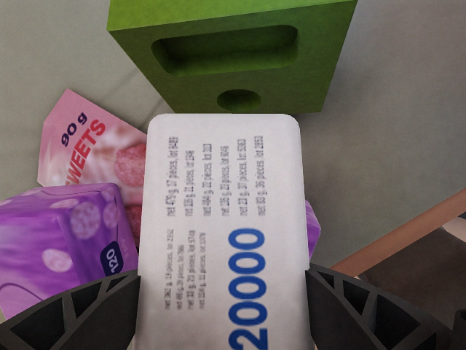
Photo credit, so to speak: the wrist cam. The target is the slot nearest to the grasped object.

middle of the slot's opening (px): x=225, y=54
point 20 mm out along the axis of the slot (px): x=224, y=90
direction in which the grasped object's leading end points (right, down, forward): [-0.01, -0.97, 0.23]
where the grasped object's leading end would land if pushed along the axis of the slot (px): x=225, y=59

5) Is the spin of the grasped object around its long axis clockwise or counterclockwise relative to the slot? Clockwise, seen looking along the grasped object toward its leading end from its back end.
clockwise

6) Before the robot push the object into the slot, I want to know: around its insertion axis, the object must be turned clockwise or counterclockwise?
Counterclockwise

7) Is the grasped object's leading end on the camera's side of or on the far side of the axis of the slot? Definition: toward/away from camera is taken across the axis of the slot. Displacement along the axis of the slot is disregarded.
far side

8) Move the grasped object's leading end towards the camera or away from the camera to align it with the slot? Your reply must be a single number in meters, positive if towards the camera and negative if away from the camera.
0.004
